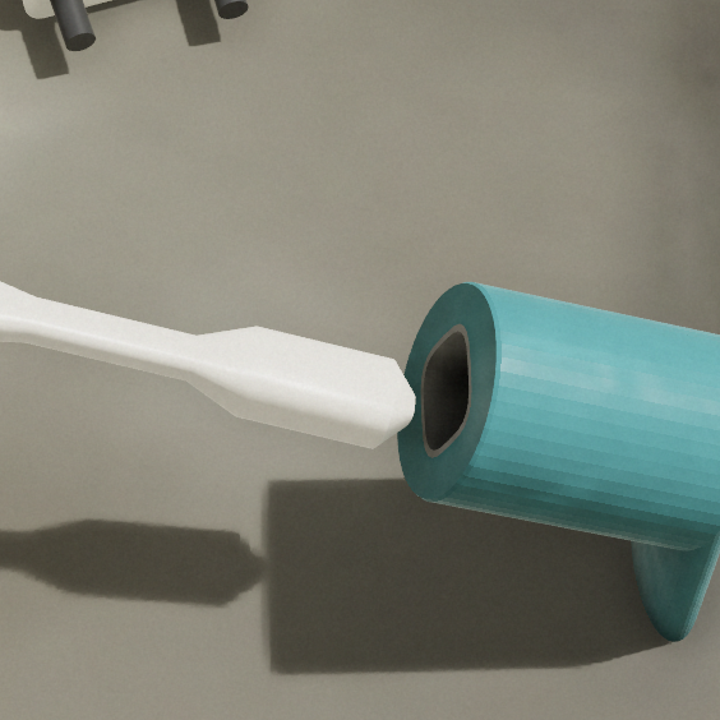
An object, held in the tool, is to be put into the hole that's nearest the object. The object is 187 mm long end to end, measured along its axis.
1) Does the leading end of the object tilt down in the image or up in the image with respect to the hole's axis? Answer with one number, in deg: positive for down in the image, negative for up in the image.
2.0
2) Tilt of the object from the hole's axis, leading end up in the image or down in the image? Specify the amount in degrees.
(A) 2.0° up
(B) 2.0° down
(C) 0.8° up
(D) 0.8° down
B
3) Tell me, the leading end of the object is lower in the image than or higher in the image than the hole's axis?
lower
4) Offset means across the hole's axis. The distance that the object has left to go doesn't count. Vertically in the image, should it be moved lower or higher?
Higher
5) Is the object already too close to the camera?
No
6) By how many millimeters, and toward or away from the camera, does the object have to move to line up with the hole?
6.1 mm toward the camera.
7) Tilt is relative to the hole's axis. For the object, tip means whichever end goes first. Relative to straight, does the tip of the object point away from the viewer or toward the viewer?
toward
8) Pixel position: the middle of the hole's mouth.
[445, 390]
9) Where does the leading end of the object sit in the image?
[410, 410]
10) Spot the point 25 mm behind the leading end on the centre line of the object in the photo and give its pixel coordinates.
[239, 369]
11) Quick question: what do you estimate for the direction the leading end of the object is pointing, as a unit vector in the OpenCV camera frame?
[0.94, 0.23, 0.24]
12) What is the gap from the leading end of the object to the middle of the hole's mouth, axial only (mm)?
2.0
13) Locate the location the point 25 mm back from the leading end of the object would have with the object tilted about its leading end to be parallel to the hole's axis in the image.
[247, 377]
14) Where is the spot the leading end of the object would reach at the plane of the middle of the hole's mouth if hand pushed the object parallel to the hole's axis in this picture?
[423, 413]
